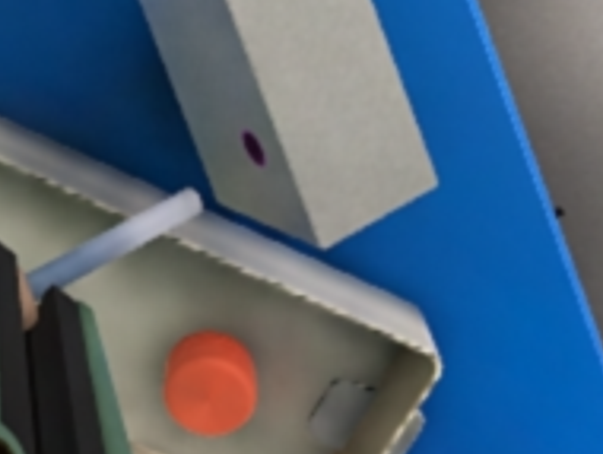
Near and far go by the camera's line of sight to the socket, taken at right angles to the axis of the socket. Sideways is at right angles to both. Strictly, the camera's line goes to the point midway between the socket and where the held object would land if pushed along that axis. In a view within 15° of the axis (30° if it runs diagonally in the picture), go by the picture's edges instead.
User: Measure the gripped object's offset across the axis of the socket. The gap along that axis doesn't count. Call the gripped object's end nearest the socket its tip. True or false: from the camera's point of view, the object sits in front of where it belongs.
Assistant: False

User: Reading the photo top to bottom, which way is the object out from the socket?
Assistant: Toward the bottom

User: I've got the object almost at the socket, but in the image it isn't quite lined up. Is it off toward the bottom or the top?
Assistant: bottom
